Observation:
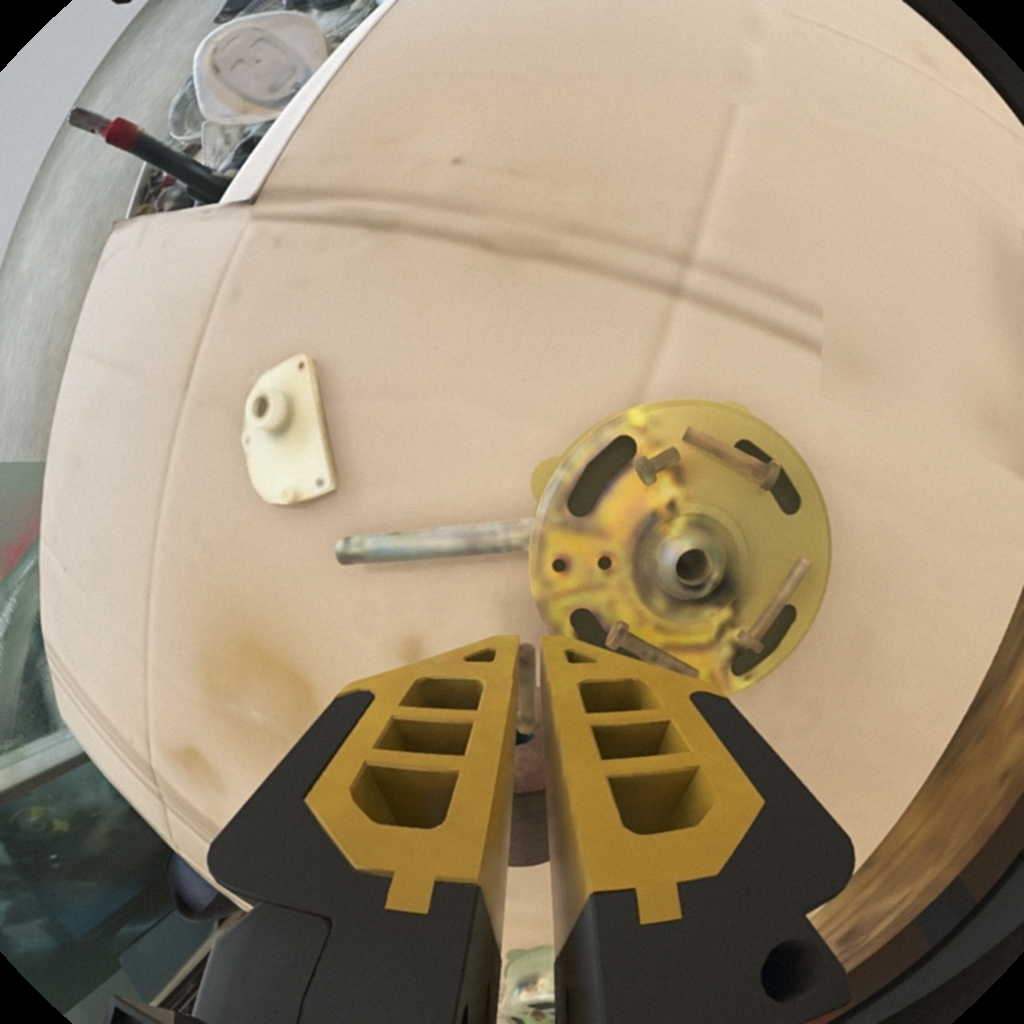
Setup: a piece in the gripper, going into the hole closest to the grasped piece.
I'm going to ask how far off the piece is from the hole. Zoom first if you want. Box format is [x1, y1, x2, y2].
[470, 590, 660, 780]
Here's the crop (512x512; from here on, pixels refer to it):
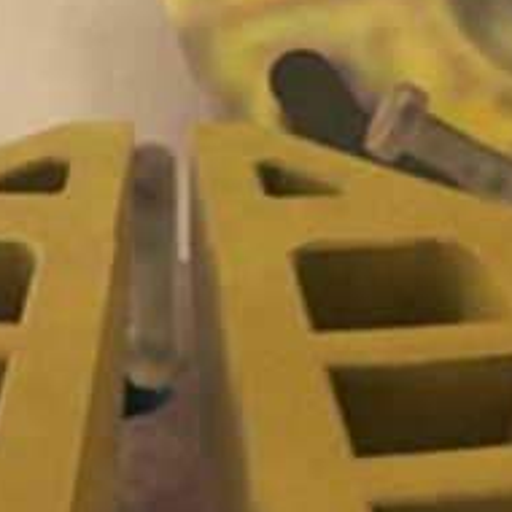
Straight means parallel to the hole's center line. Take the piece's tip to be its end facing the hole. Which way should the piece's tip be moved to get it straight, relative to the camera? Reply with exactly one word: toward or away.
toward
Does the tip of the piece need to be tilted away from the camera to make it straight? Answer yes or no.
no
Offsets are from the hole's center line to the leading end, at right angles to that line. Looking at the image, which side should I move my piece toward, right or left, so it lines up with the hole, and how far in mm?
Left, 3.0 mm
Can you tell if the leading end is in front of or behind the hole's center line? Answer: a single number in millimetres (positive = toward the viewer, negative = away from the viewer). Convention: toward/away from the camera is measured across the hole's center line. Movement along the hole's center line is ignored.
1.8
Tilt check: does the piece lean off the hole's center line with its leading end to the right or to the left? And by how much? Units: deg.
Right, 1°
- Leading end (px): (159, 361)
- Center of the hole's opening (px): (125, 385)
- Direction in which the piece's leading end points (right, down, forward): [0.05, 0.91, 0.42]
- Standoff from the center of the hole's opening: 4.9 mm
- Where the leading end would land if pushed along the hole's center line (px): (159, 399)
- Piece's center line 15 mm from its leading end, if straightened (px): (157, 229)
